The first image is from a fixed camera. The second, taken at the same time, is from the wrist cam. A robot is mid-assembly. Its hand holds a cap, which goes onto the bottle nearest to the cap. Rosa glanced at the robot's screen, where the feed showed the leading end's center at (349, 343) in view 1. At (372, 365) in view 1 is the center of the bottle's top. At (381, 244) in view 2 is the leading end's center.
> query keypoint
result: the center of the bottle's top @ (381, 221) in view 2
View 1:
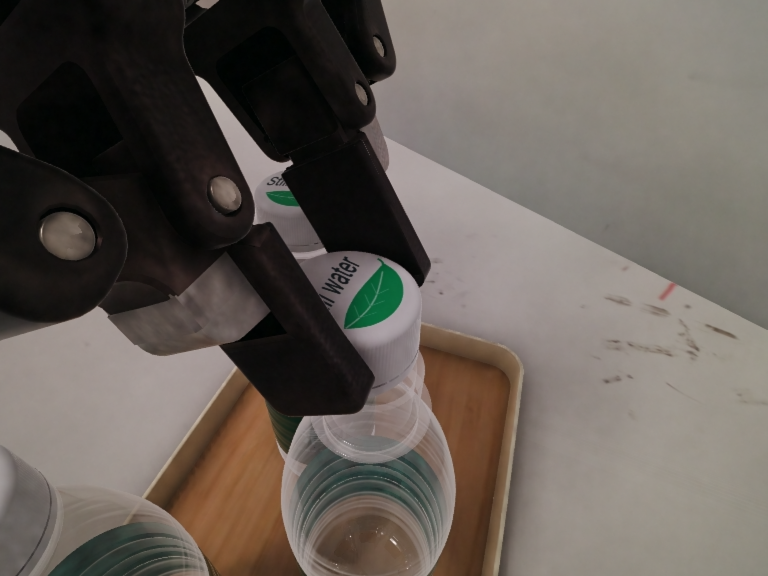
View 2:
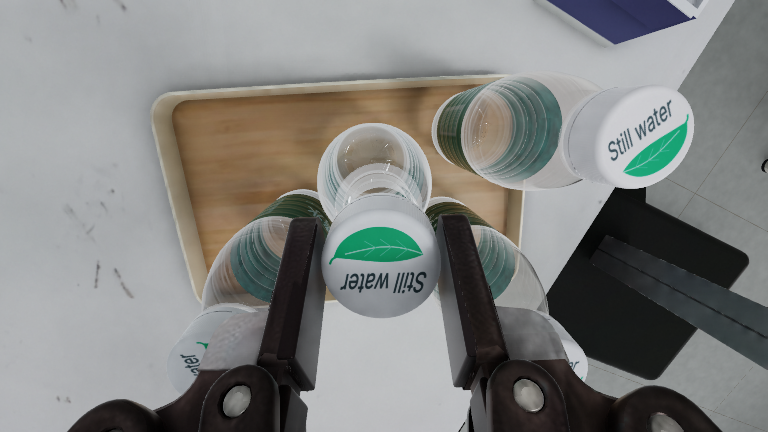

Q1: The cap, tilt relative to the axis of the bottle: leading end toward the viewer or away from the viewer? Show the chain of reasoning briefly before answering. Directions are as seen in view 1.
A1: If it were straight, the cap would be seen about 39° from end-on
It's seen about 43° from end-on
Its back end leans 43 - 39 = 4° away from the viewer, so its leading end points toward the viewer
=> toward

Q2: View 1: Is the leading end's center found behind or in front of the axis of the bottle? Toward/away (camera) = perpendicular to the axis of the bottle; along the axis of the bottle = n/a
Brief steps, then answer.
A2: View 1: leading end at (349, 343), bottle at (372, 365)
View 2: leading end at (381, 244), bottle at (381, 221)
Let g be the gap along the axis, d the offset away from view 1's camera, and s the offset to the right in view 1
s ≈ -5.4 mm
In view 1 it looks 4.9 mm out along the axis: 0.59 g + 0.81 d + 0.03 s = 4.9
In view 2 it looks -1.1 mm across the axis (right is positive): -0.97 d - 0.26 s = -1.1
Solving: g = 5.0 mm, d = 2.6 mm
=> behind
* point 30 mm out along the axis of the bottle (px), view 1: (374, 272)
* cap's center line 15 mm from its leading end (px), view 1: (348, 295)
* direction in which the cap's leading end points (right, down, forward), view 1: [-0.04, 0.76, 0.64]
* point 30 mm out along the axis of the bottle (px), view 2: (387, 259)
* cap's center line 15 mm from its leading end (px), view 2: (381, 266)
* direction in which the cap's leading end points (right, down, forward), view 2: [0.01, -0.29, 0.96]
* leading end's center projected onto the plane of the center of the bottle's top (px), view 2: (380, 238)
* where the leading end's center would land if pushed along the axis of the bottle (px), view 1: (349, 356)
